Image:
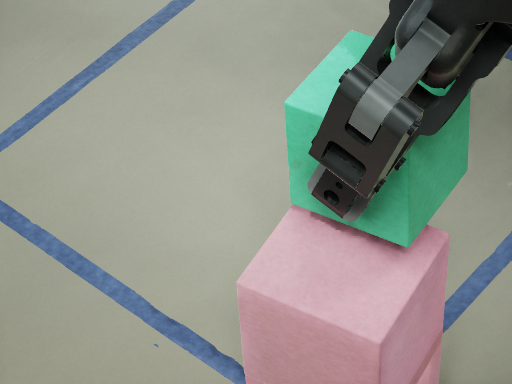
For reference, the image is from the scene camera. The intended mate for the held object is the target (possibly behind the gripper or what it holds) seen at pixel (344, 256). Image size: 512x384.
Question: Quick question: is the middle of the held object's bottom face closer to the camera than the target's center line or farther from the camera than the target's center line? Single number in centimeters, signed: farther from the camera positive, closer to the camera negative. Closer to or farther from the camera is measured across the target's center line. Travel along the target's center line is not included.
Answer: 2.97

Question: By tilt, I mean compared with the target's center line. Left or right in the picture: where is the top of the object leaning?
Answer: Left

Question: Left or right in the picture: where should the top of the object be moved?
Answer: Right

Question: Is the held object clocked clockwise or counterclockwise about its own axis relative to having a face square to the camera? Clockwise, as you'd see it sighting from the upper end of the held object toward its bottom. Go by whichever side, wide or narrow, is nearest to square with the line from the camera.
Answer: Clockwise

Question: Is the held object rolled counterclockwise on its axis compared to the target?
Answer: No

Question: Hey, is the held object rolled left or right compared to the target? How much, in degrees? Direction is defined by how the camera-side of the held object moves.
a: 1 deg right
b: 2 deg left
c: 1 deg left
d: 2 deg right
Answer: b

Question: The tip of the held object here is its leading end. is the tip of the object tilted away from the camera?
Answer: no

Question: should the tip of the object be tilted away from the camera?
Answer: yes
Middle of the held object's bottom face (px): (379, 187)
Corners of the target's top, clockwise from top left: (310, 177), (451, 232), (381, 344), (234, 281)
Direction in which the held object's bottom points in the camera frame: [0.06, 0.73, 0.68]
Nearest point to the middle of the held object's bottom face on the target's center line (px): (344, 247)
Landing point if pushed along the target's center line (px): (379, 196)
